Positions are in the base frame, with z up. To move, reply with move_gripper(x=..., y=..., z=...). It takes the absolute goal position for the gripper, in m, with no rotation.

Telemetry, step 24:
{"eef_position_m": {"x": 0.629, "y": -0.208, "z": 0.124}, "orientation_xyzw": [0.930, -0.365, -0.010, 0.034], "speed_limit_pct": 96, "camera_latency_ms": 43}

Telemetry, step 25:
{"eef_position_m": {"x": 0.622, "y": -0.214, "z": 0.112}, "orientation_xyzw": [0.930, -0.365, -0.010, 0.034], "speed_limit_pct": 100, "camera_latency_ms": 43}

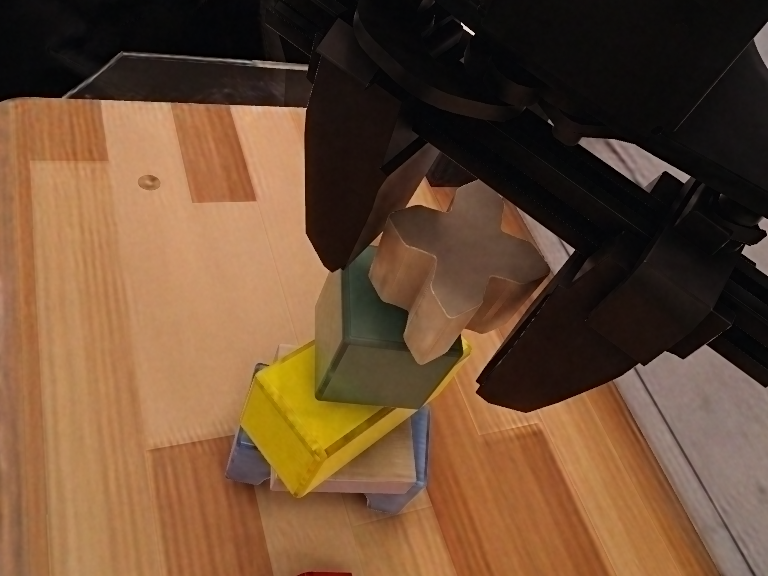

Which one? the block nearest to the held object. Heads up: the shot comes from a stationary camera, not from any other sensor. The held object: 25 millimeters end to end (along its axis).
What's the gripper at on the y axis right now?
-0.214 m
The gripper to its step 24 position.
move_gripper(x=0.629, y=-0.208, z=0.124)
